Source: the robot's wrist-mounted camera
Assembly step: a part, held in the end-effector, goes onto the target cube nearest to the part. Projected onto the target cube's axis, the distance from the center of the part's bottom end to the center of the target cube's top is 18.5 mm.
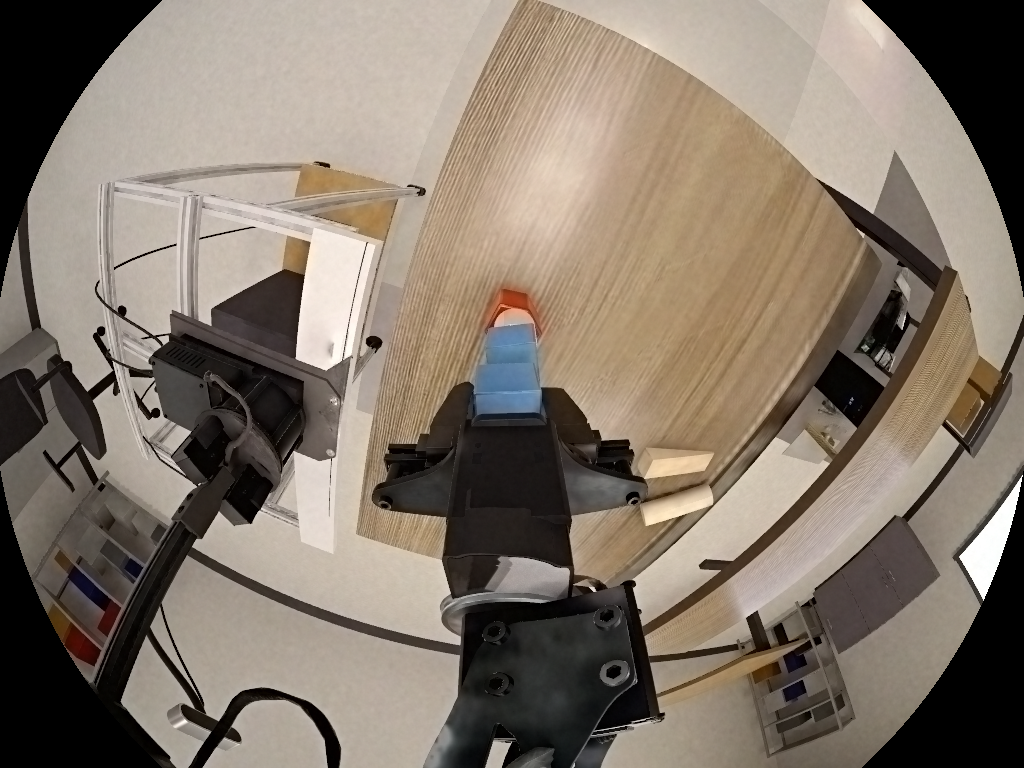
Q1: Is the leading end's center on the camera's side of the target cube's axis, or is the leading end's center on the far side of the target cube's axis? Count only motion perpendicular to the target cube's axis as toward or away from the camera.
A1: Far side
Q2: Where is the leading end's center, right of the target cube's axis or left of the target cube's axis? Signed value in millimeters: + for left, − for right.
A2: +4
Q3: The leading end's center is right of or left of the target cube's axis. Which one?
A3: Left
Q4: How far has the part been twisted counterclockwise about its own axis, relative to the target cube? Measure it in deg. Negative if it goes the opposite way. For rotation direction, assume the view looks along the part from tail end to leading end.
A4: -6.5
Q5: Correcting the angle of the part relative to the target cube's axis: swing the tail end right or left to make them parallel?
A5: Left
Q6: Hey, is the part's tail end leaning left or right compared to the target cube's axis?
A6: Right
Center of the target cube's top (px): (513, 368)
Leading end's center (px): (506, 388)
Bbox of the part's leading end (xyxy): [475, 361, 535, 414]
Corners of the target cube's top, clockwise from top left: (484, 347), (536, 342), (541, 388), (492, 393)
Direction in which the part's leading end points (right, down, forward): [-0.05, -0.48, 0.87]
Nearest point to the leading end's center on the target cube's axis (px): (513, 385)
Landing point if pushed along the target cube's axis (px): (507, 371)
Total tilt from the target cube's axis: 3.9°
